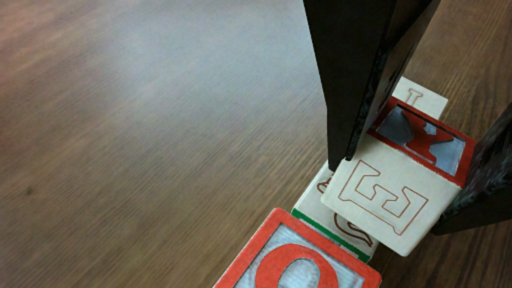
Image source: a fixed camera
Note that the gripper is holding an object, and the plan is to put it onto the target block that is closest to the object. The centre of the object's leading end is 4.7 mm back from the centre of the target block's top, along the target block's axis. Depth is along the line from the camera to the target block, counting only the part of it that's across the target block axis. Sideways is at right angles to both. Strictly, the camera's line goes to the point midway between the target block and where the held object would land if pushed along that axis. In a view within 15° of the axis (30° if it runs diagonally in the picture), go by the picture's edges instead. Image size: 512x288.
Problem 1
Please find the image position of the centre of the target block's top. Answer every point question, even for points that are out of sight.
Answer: [350, 199]

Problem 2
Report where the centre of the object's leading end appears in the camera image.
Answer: [375, 204]

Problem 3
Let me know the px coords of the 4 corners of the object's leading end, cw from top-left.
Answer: [351, 160], [427, 206], [405, 259], [318, 202]

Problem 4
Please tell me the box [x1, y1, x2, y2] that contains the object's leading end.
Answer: [318, 160, 427, 259]

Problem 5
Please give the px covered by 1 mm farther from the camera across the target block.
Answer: 2.4

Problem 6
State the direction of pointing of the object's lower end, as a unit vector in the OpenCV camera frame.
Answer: [-0.27, 0.75, 0.60]

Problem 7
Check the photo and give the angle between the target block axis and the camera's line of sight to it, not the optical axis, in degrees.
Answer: 36

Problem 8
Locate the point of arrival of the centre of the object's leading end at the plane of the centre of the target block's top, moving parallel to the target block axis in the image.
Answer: [370, 211]

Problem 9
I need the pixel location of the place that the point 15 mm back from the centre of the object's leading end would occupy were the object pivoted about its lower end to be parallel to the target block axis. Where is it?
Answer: [392, 179]

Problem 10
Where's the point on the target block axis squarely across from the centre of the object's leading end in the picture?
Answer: [355, 192]

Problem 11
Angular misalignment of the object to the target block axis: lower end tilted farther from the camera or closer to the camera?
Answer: closer

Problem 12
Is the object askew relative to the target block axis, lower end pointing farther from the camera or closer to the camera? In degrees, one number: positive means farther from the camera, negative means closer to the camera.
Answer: -16

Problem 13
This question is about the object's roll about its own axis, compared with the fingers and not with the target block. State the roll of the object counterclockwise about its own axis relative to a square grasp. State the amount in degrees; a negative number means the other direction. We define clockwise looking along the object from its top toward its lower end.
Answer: -1

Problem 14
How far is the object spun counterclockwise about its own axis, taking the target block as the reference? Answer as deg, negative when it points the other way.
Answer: -1
